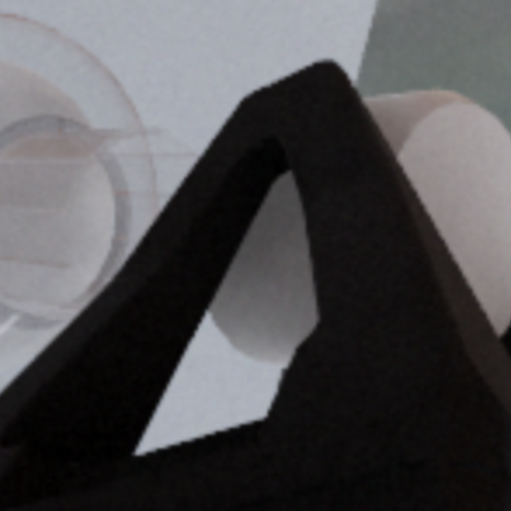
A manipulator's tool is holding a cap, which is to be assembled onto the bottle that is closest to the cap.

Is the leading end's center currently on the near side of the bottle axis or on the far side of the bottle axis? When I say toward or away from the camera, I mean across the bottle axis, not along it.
Far side
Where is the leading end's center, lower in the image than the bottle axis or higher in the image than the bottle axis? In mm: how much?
Higher, 0.5 mm
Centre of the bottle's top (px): (146, 229)
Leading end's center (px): (293, 236)
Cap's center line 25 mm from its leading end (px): (437, 234)
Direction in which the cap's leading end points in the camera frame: [-0.77, 0.03, 0.64]
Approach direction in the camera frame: [-0.78, -0.03, 0.62]
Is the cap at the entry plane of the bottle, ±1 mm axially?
No
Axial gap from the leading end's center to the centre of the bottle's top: 27.4 mm
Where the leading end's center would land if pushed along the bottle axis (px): (164, 228)
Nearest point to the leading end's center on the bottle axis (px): (275, 238)
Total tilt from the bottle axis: 4 degrees
